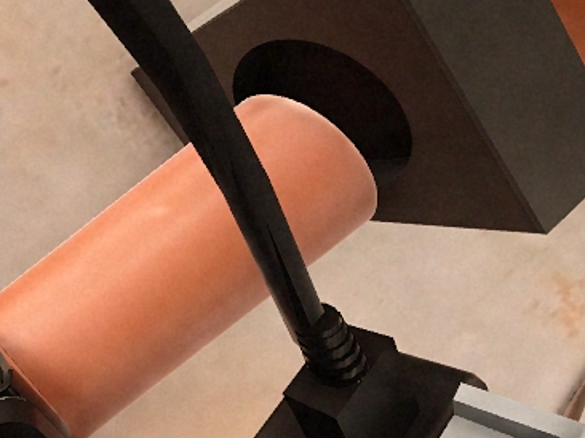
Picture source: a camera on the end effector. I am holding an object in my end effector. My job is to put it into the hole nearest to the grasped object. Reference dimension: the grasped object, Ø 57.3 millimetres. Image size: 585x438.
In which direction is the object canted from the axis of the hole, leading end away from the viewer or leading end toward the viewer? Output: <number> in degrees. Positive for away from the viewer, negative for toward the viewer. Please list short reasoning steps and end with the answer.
If it were straight, the object would be seen about 59° from end-on
It's seen about 61° from end-on
Its tail end leans 61 - 59 = 2° away from the viewer, so its leading end points toward the viewer
Final answer: -2

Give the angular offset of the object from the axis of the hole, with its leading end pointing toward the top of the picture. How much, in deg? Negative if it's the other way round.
-4

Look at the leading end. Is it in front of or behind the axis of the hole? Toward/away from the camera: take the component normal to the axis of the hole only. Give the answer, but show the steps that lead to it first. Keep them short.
Leading end at (297, 162), hole at (309, 120)
Gap along the axis ≈ 7.2 mm
Pushed straight in, it lands at (312, 148)
Its miss has a component of 20.5 px away from the viewer
Scale that way ≈ 1.92 px/mm
Offset = 20.5 / 1.92 = 10.7 mm
Final answer: behind

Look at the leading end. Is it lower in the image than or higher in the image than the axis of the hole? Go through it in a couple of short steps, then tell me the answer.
Leading end at (297, 162), hole at (309, 120)
Gap along the axis ≈ 7.2 mm
Pushed straight in, it lands at (312, 148)
Its miss has a component of 23.8 px toward the bottom of the picture
Scale that way ≈ 3.06 px/mm
Offset = 23.8 / 3.06 = 7.8 mm
Final answer: lower
